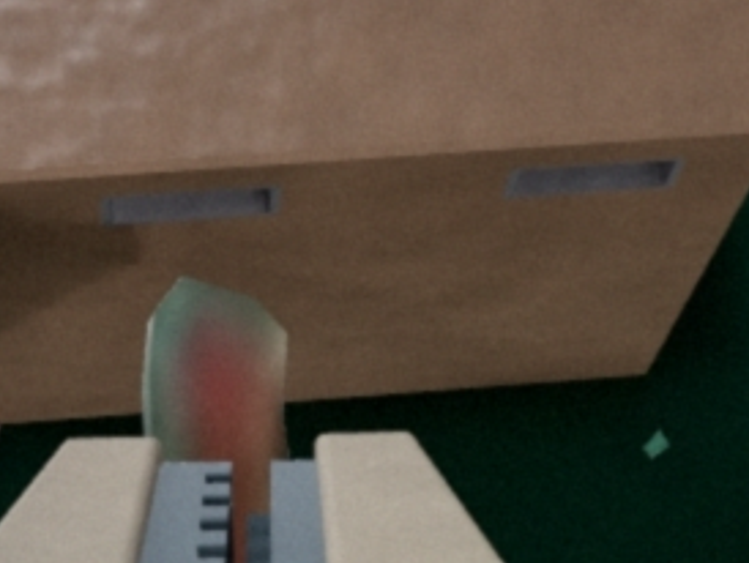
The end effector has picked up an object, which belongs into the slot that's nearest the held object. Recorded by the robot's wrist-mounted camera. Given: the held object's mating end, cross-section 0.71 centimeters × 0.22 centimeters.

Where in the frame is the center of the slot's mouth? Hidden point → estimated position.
(190, 205)
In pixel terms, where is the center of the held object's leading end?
(204, 283)
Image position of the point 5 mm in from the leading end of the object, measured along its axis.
(212, 382)
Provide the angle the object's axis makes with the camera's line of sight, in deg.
68°
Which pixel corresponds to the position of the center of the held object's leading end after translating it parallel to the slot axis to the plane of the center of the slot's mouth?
(194, 182)
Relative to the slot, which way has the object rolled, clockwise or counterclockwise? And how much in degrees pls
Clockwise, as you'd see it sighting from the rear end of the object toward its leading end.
clockwise, 9°
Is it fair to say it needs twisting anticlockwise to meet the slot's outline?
Yes
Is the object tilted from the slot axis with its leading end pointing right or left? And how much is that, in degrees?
right, 1°
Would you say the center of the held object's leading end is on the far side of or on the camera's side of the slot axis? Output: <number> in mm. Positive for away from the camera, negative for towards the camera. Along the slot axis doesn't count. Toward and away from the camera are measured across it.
-2.7
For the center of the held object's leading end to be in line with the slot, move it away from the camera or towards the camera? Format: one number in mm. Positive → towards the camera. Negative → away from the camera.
-2.7
